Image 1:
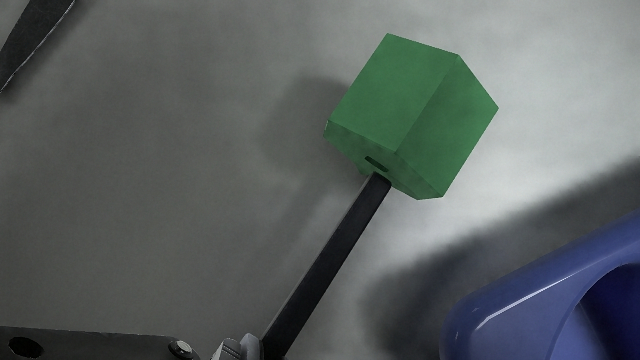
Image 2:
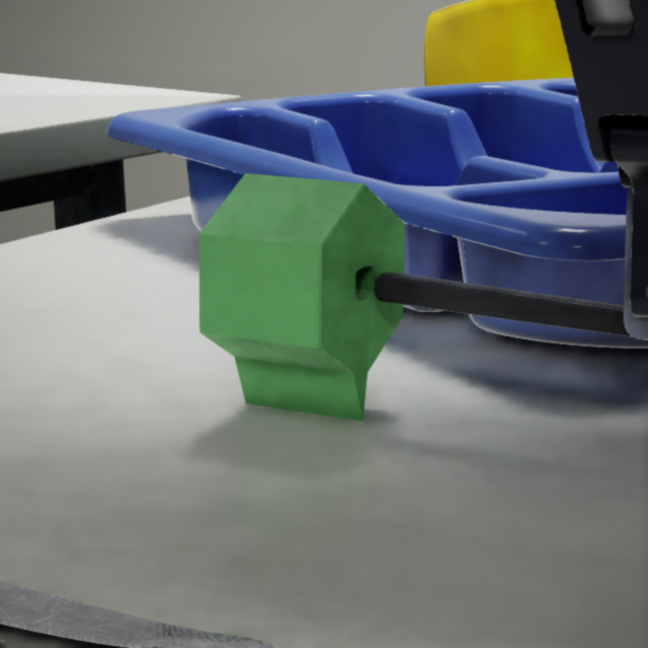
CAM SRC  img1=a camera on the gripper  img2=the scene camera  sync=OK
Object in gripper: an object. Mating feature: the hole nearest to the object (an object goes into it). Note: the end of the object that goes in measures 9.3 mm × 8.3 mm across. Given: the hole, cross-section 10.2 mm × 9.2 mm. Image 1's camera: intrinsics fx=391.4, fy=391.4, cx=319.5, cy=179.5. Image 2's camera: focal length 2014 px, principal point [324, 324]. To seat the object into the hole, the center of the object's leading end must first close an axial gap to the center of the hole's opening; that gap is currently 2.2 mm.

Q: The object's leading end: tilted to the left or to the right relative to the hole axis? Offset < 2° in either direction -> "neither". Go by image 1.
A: neither

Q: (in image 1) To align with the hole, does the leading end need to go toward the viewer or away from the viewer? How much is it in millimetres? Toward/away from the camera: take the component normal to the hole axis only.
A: Toward, 2 mm

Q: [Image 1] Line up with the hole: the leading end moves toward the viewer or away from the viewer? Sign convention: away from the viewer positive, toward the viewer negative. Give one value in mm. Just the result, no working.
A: -2

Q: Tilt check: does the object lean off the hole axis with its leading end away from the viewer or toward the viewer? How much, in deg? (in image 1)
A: Toward, 2°

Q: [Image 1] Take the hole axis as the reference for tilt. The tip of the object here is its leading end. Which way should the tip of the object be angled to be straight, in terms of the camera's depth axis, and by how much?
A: Away from the camera, 2°

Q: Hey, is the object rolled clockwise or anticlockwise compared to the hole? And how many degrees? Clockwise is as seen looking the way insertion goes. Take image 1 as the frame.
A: Clockwise, 6°

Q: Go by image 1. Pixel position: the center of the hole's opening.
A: [376, 164]

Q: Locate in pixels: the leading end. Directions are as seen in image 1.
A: [383, 176]

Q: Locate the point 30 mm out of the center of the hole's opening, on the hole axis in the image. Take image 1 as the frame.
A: [333, 229]

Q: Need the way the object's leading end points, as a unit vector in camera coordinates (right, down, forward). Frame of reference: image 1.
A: [0.55, -0.83, 0.06]

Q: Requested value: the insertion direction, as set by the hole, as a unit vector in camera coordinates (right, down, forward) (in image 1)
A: [0.56, -0.82, 0.10]

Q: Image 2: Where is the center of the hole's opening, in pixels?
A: [364, 283]

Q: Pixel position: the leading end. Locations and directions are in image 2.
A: [379, 285]

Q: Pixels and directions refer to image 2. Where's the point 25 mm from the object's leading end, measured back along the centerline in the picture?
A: [459, 297]

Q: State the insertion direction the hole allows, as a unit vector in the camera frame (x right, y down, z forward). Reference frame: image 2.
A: [-0.87, -0.11, 0.48]

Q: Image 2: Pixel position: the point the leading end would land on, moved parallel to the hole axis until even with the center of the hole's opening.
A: [372, 284]

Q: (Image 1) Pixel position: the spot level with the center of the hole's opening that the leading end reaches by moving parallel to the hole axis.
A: [386, 171]

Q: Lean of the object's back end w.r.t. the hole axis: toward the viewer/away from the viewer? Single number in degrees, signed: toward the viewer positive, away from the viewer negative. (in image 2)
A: -1
